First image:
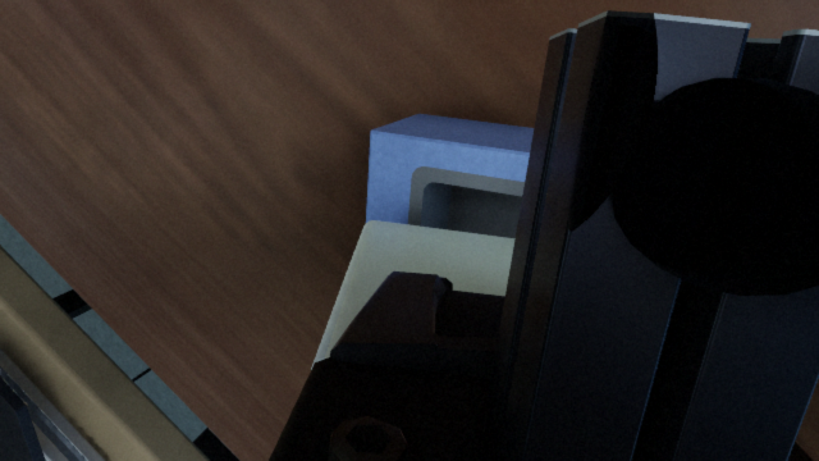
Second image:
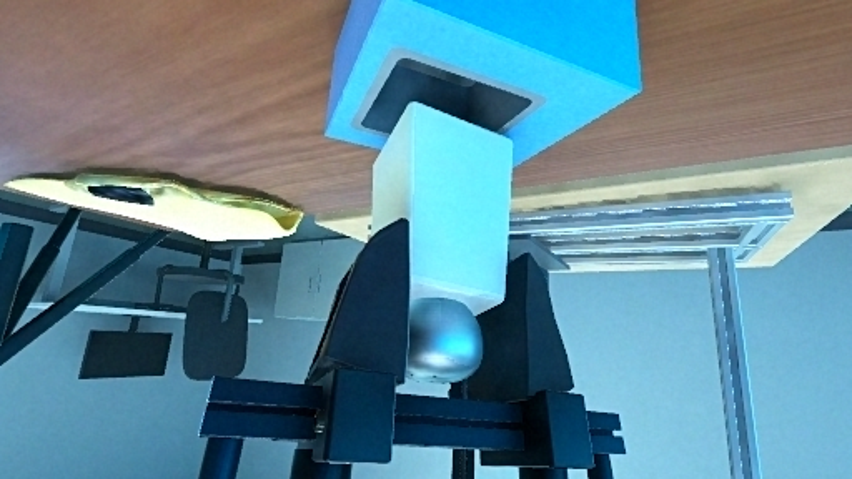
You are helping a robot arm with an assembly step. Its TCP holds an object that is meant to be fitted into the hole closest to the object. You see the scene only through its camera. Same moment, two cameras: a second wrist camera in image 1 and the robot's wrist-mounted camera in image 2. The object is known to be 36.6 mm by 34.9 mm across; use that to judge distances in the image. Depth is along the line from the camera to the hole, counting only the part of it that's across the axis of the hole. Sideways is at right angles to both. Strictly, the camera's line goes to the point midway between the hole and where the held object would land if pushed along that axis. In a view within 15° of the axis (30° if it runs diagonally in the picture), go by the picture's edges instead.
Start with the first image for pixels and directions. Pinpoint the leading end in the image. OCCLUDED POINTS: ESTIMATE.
[434, 306]
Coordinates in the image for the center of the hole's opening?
[500, 283]
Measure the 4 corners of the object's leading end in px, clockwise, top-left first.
[365, 217], [526, 238], [499, 389], [351, 367]
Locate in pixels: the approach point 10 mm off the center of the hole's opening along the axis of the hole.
[492, 303]
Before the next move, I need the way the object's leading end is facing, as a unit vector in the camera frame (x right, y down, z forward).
[0.08, -0.25, 0.96]
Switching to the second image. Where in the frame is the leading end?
[439, 152]
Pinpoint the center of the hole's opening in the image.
[440, 114]
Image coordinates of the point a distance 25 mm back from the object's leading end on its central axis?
[437, 214]
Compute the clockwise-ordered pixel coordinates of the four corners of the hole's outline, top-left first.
[400, 55], [535, 100], [467, 153], [359, 126]
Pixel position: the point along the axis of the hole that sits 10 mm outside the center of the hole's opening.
[439, 144]
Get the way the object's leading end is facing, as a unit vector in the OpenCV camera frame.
[0.05, -0.88, 0.48]
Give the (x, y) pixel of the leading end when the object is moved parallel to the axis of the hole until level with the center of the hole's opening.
[440, 136]
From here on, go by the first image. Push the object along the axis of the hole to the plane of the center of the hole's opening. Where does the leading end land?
[441, 295]
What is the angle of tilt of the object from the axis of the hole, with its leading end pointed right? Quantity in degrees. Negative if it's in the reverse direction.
-11
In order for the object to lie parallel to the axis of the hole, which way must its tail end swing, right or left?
Left
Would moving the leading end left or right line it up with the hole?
Right
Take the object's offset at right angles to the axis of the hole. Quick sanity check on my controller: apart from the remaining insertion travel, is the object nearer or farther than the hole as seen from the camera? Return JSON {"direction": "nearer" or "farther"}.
{"direction": "farther"}
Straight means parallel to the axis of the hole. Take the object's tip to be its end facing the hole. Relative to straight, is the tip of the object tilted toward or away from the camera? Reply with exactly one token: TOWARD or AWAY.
AWAY
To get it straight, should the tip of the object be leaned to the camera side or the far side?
Lean it 10° to the camera side.
